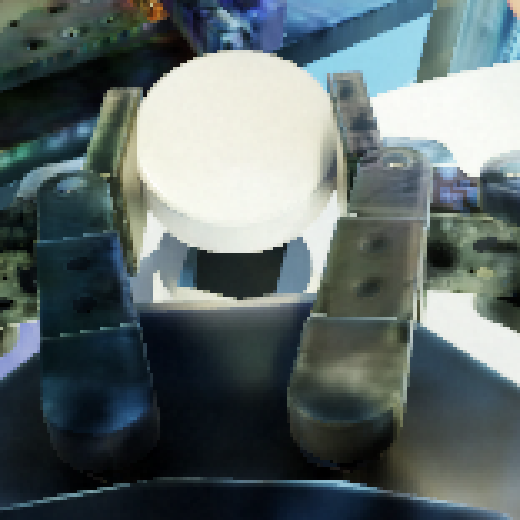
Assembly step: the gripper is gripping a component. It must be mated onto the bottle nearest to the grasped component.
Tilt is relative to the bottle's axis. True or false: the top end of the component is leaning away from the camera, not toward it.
False
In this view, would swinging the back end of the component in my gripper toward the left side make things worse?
Yes
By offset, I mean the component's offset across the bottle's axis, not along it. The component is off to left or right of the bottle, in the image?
Left
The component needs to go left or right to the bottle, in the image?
Right
